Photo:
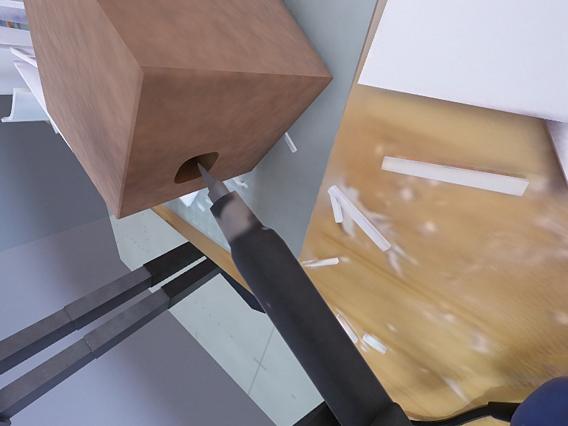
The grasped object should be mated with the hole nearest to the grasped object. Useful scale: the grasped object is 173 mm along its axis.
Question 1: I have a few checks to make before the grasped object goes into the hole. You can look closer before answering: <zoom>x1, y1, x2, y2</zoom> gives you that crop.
<zoom>100, 110, 280, 290</zoom>
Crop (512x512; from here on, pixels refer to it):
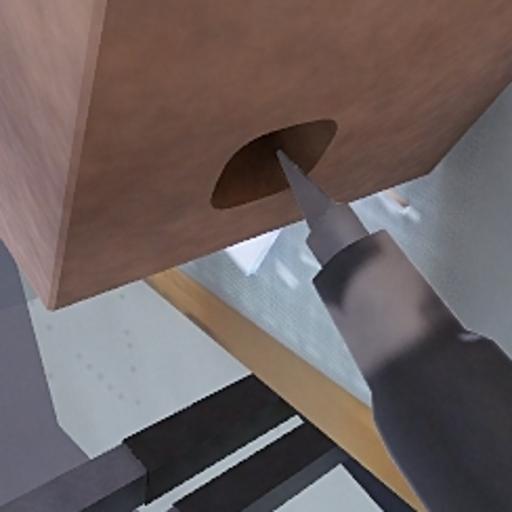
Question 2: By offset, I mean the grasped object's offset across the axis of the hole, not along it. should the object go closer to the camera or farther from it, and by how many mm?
farther from the camera, 6.3 mm
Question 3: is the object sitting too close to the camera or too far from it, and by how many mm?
too close to the camera, 6.3 mm
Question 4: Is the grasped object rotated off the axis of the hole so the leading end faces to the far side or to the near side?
Near side
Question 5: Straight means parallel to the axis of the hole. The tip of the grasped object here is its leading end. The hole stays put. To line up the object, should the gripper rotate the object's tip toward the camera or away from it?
Rotate the tip 1.6° away from the camera.
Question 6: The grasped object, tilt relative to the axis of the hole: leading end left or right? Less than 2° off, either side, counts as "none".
none
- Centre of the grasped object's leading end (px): (278, 151)
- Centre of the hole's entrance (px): (274, 165)
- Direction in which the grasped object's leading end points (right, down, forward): [-0.56, -0.83, -0.01]
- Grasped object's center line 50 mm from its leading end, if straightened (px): (494, 482)
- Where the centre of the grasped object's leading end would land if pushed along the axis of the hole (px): (273, 144)
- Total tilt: 1.7°
